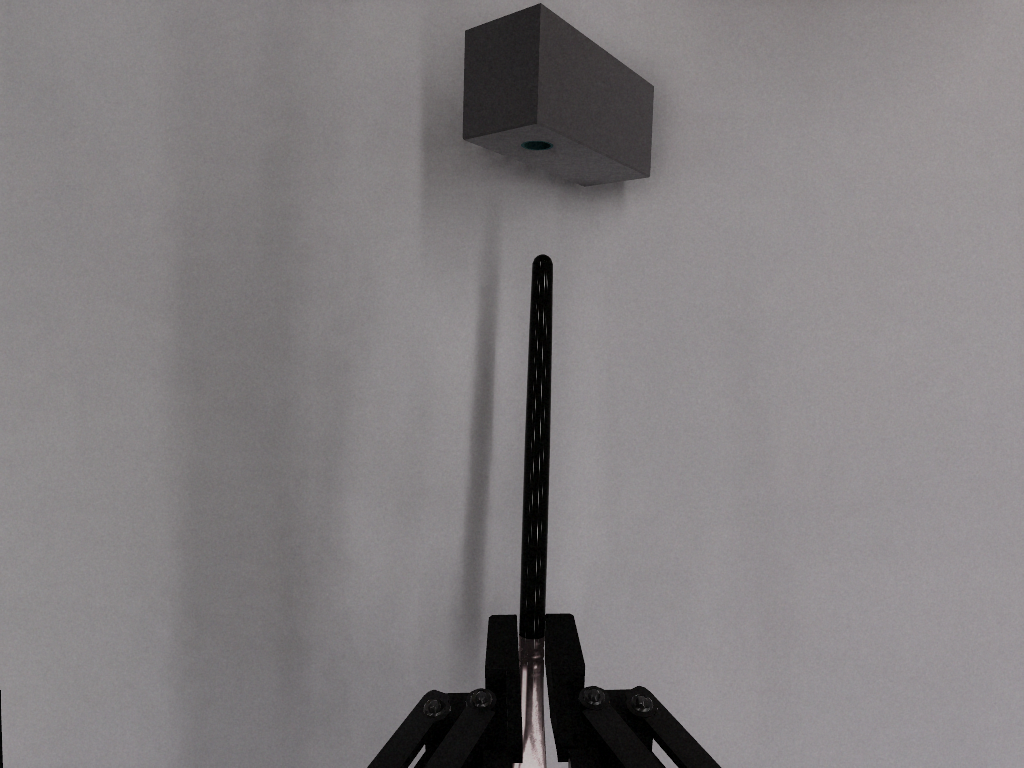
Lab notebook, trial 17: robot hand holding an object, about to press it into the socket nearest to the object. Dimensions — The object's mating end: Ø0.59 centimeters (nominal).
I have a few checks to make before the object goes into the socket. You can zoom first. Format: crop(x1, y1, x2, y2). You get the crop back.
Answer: crop(390, 110, 640, 360)
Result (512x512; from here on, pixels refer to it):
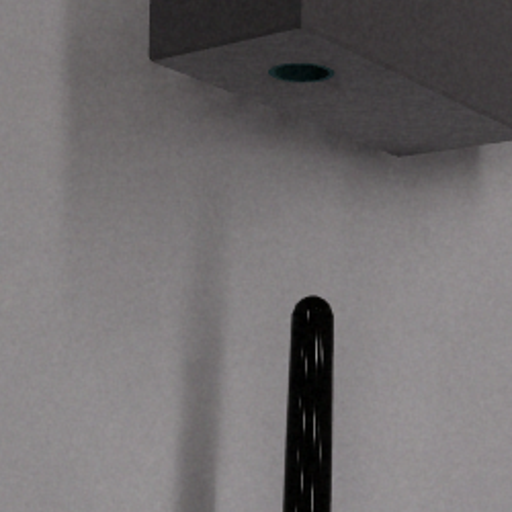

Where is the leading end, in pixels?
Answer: (313, 296)

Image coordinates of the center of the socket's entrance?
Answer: (301, 73)

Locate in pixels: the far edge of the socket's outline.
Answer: (301, 81)

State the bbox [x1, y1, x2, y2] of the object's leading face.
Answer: [294, 291, 331, 300]

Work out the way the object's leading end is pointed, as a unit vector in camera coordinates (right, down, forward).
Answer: [0.03, -1.00, 0.04]

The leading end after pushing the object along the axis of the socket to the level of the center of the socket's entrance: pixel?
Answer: (320, 78)

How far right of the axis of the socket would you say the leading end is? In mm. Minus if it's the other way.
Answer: 2.4

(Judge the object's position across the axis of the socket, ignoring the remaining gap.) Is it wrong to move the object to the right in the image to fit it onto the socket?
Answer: Yes

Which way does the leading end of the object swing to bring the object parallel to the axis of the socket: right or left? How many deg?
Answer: 0 degrees

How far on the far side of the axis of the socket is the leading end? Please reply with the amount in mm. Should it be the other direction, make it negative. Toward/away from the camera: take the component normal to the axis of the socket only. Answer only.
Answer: 2.3

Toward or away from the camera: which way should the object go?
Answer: Toward the camera

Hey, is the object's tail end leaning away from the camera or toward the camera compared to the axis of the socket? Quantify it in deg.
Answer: Toward, 6 degrees

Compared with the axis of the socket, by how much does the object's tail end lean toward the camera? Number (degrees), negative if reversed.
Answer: 6
